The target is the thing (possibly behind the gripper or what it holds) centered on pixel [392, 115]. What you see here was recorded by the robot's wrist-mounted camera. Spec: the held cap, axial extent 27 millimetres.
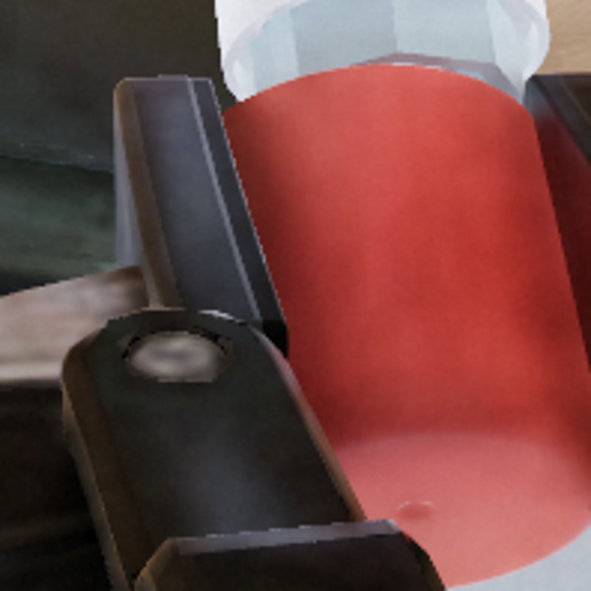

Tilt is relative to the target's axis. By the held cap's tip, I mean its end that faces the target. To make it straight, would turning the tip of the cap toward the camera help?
Yes
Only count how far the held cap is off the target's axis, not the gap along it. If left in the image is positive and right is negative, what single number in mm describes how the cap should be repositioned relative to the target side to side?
-3.0 mm
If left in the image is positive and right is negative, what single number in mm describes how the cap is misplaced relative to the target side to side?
+3.0 mm
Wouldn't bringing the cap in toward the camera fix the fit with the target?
Yes
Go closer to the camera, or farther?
Closer.
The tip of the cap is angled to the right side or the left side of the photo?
It is angled to the left side.
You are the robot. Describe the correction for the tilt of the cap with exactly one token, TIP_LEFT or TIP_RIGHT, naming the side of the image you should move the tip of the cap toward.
TIP_RIGHT
